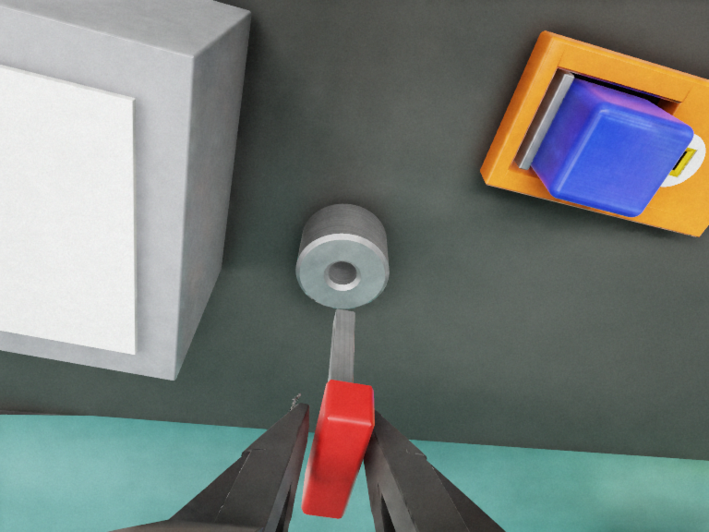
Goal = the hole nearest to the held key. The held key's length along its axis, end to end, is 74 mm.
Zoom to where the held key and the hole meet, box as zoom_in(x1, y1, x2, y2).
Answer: zoom_in(270, 220, 410, 360)
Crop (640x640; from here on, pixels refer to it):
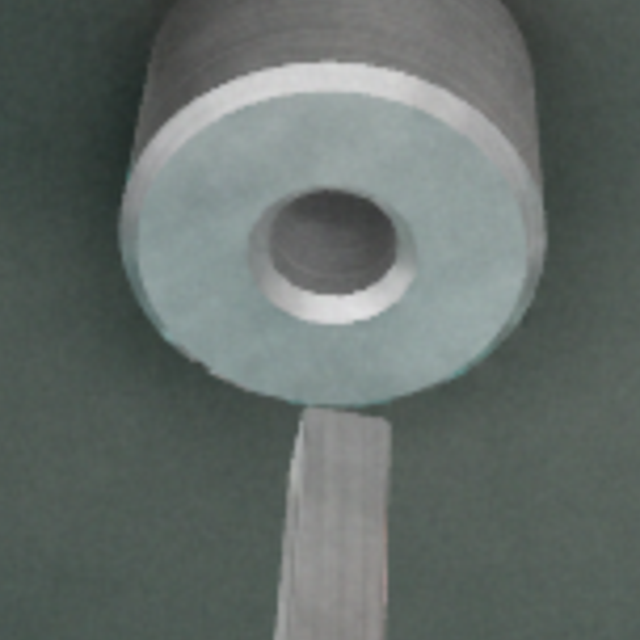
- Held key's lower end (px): (340, 443)
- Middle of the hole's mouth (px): (331, 255)
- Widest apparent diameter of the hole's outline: 160 px
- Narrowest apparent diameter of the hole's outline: 128 px
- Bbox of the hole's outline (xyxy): [252, 189, 412, 318]
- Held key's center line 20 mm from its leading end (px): (331, 589)
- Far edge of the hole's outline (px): (328, 318)
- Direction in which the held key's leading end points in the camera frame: [0.02, -0.52, 0.85]
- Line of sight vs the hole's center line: 37°

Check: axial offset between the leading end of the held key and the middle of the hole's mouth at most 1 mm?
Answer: No
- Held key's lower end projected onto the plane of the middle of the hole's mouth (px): (348, 253)

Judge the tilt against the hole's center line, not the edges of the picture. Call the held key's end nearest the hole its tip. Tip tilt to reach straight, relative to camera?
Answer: 4° toward the camera.

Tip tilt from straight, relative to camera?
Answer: 4° away from the camera.
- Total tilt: 4°
